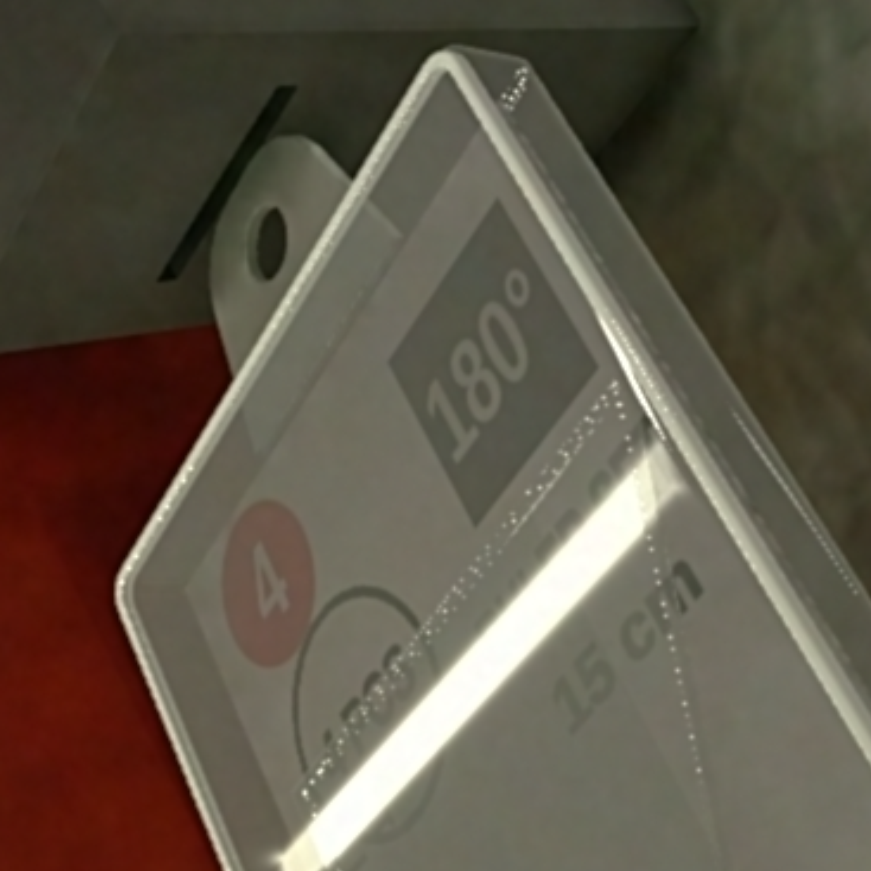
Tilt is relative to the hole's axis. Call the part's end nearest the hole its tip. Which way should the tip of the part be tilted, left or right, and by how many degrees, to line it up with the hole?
Left, 4 degrees
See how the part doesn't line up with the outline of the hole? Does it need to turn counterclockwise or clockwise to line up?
counterclockwise
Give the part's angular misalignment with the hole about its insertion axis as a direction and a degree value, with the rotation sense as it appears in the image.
clockwise 2 deg
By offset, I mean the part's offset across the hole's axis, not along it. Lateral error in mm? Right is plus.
1.7 mm
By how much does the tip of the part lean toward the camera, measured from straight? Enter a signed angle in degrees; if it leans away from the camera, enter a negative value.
-12°
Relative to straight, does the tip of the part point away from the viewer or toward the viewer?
away
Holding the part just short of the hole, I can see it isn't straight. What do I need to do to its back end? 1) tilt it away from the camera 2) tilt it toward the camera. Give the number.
1
